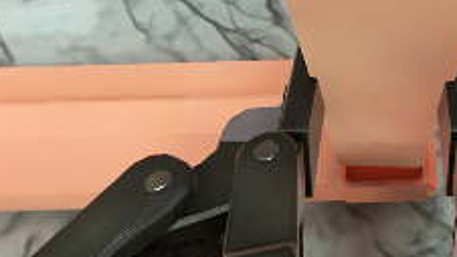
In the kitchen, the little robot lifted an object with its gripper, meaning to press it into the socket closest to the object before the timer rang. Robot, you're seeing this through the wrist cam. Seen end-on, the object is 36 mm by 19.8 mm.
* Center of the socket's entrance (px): (381, 155)
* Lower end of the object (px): (381, 141)
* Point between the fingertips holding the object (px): (382, 56)
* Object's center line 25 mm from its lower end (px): (381, 126)
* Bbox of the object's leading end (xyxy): [337, 115, 422, 167]
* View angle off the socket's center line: 13°
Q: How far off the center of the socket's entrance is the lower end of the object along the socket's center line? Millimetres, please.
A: Hard to tell when looking along the axis: about 0 to 15 mm. A look from the side would settle it.
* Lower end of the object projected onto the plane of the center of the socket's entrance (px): (381, 143)
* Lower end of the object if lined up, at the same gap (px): (381, 153)
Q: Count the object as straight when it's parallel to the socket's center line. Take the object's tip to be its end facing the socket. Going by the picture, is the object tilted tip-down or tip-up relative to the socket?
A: tip-up
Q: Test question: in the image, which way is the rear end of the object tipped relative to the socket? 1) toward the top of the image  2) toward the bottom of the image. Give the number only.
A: 2
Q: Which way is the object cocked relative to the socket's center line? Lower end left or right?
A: Left
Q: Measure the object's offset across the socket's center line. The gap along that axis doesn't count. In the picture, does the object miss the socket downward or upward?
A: It misses upward in the picture.
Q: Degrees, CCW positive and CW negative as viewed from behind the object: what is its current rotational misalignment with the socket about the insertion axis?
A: -3°
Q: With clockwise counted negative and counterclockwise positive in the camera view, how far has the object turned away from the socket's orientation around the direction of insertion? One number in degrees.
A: -3°
